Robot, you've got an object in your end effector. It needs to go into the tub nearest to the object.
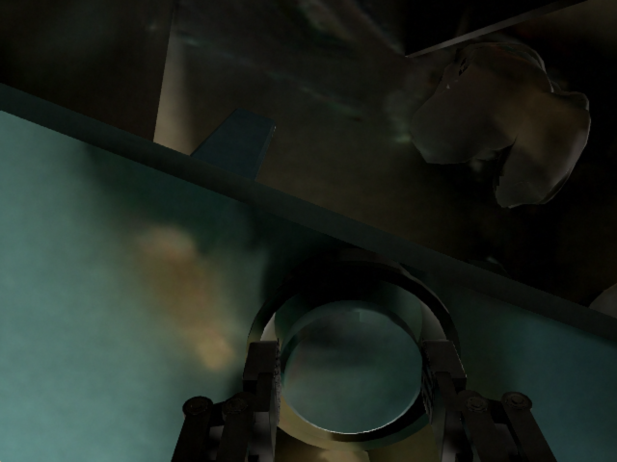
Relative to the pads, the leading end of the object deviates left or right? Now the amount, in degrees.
0°

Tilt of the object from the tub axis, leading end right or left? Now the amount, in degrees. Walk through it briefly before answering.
Leading end at (348, 358)
10 mm back along its center line: (350, 377)
If it were straight, that would be at (350, 376)
The difference has a component of 0.1 px left
At about 3.35 px/mm, that's 0.1 / 3.35 = 0.0 mm
Its back end leans asin(0.0 / 10) = 0° that way
=> 0°

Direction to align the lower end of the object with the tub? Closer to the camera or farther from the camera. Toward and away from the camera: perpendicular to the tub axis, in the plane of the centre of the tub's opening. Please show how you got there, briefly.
Leading end at (348, 358), tub at (352, 364)
Gap along the axis ≈ 8.2 mm
Pushed straight in, it lands at (347, 344)
Its miss has a component of 20.2 px closer to the camera
Scale that way ≈ 2.61 px/mm
Offset = 20.2 / 2.61 = 7.7 mm
=> farther

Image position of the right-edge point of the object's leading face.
(417, 351)

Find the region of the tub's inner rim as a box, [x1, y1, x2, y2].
[257, 277, 448, 442]

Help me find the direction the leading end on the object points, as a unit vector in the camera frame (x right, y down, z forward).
[0.01, -0.37, 0.93]
